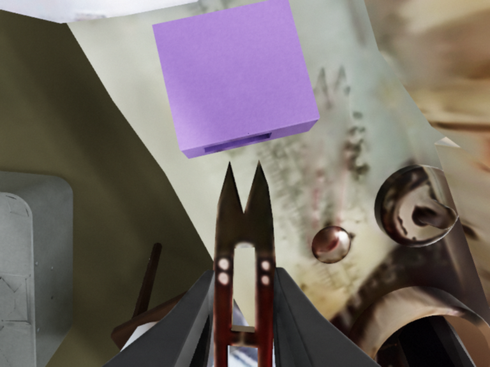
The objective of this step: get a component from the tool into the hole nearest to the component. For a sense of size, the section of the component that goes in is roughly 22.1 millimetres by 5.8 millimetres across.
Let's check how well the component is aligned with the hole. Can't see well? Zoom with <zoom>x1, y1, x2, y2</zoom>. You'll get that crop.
<zoom>130, 87, 410, 367</zoom>
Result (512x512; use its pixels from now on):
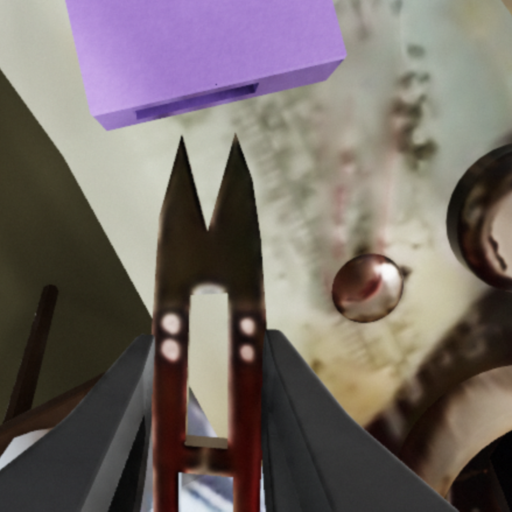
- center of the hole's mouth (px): (196, 101)
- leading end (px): (209, 134)
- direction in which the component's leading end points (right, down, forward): [0.01, -0.99, 0.12]
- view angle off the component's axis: 78.7°
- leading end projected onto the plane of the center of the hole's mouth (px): (204, 113)
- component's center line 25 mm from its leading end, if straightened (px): (237, 250)
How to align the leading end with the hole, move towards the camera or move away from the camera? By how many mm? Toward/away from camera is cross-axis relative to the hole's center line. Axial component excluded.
12.1 mm towards
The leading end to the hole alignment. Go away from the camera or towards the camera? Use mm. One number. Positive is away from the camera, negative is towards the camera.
-12.1
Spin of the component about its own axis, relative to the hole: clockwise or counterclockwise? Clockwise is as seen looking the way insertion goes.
counterclockwise
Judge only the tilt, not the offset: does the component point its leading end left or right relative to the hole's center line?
right
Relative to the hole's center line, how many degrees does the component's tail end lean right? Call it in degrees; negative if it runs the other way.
-13.9
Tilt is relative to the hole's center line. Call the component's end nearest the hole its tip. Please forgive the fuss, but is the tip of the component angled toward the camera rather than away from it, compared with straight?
No
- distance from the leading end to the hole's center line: 12.2 mm
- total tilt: 14.0°
